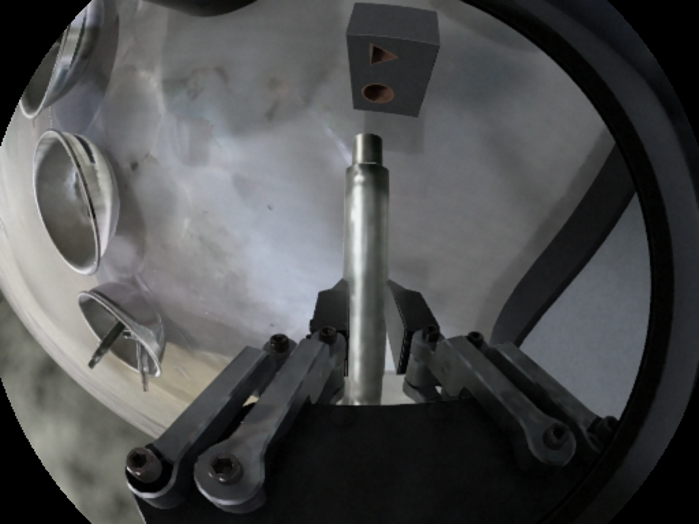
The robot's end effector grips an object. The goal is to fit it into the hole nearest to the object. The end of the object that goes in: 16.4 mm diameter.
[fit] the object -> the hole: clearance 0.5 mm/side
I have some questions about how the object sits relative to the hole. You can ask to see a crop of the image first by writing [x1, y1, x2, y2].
[270, 60, 470, 260]
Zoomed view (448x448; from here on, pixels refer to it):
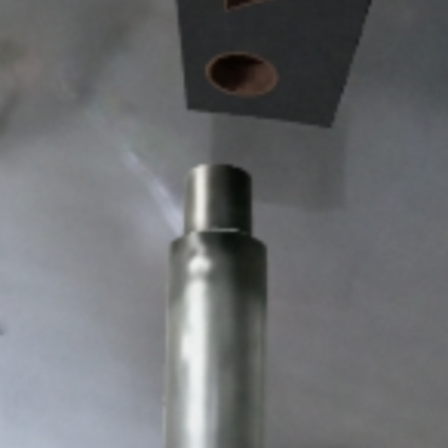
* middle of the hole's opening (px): [241, 75]
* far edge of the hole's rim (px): [238, 93]
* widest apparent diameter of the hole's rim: 65 px
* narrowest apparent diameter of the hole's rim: 39 px
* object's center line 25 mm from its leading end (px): [217, 273]
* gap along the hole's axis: 35 mm
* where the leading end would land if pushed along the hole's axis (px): [233, 74]
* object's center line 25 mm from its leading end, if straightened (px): [204, 272]
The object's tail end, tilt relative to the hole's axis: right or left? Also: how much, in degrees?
7° right
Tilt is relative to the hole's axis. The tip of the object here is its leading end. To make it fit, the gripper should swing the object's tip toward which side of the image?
Right
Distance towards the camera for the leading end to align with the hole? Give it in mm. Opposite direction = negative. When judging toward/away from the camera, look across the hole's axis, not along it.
0
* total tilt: 7°
